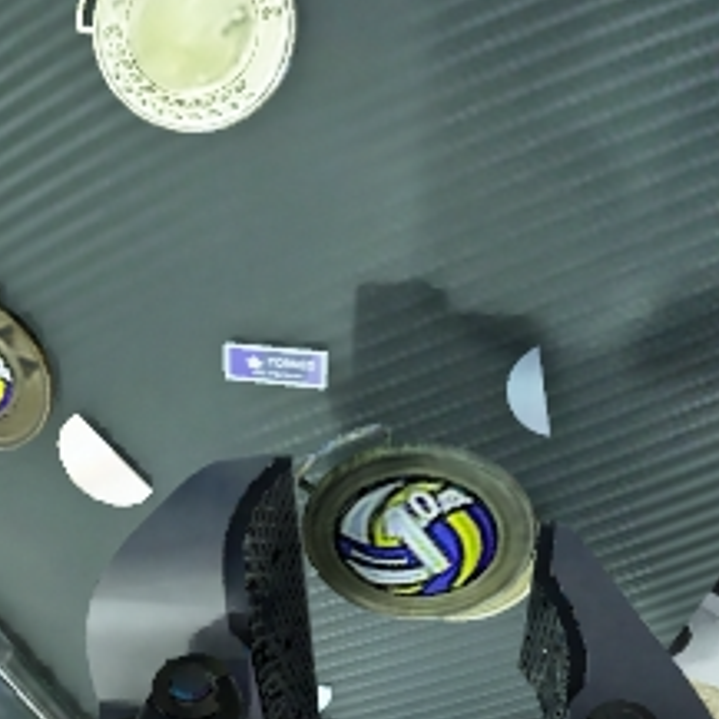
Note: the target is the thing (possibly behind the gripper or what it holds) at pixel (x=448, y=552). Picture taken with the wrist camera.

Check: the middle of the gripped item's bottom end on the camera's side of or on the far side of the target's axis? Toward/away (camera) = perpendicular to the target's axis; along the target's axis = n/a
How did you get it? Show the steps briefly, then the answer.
Leading end at [411, 526], target at [448, 552]
Gap along the axis ≈ 30.4 mm
Pushed straight on, it lands at [418, 434]
Its miss has a component of 116.9 px towards the camera
Scale that way ≈ 3.96 px/mm
Offset = 116.9 / 3.96 = 29.5 mm
Answer: camera's side
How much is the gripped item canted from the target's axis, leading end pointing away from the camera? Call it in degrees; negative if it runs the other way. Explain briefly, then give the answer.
Leading end at [411, 526]
10 mm back along its center line: [409, 568]
If it were straight, that would be at [408, 564]
The difference has a component of 3.9 px away from the camera
At about 4.85 px/mm, that's 3.9 / 4.85 = 0.8 mm
Its tail end leans asin(0.8 / 10) = 5° that way, so its leading end points towards the camera
Answer: -5
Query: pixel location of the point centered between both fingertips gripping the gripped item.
[419, 535]
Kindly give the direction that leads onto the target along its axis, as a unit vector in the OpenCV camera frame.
[0.04, -0.43, 0.90]
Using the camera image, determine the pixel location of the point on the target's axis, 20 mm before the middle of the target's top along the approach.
[447, 615]
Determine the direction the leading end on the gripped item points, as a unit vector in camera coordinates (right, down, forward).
[0.03, -0.50, 0.86]
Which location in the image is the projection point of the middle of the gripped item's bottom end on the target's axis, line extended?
[446, 652]
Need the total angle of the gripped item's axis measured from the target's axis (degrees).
5°
